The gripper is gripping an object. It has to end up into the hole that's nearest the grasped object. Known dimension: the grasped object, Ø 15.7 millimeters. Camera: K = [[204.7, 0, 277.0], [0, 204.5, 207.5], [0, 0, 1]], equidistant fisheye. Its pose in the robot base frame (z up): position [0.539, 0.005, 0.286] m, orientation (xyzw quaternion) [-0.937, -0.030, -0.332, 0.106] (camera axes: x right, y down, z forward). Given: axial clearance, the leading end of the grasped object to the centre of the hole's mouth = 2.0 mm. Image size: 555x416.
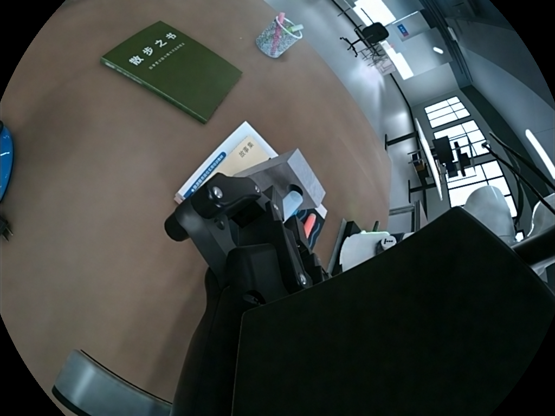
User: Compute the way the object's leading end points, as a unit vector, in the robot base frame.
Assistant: [0.70, 0.71, 0.11]
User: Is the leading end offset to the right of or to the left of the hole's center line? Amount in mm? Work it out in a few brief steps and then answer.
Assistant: Leading end at (296, 197), hole at (294, 191)
Gap along the axis ≈ 2.0 mm
Pushed straight in, it lands at (297, 195)
Its miss has a component of 4.4 px to the right
Scale that way ≈ 1.01 px/mm
Offset = 4.4 / 1.01 = 4.4 mm
Answer: right, 4.4 mm
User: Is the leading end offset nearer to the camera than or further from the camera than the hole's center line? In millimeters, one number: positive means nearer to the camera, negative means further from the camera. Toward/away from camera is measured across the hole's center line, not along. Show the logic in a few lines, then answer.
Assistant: Leading end at (296, 197), hole at (294, 191)
Gap along the axis ≈ 2.0 mm
Pushed straight in, it lands at (297, 195)
Its miss has a component of 3.0 px further from the camera
Scale that way ≈ 0.64 px/mm
Offset = 3.0 / 0.64 = 4.7 mm
Answer: -4.7
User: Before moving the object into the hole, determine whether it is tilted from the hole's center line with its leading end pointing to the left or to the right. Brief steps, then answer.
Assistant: Leading end at (296, 197)
20 mm back along its center line: (284, 209)
If it were straight, that would be at (287, 211)
The difference has a component of 3.5 px to the left
At about 1.07 px/mm, that's 3.5 / 1.07 = 3.3 mm
Its rear end leans asin(3.3 / 20) = 9° that way, so its leading end points to the right
Answer: right
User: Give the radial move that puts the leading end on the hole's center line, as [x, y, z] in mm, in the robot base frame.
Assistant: [-4.8, 3.7, 2.1]
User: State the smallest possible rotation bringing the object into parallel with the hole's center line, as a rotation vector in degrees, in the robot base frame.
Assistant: [-5, 4, 7]
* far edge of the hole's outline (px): (291, 195)
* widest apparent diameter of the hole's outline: 18 px
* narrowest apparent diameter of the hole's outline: 11 px
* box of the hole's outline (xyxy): [286, 184, 303, 197]
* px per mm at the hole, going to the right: 1.0
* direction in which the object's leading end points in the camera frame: [0.61, -0.62, 0.50]
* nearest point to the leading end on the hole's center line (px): (294, 192)
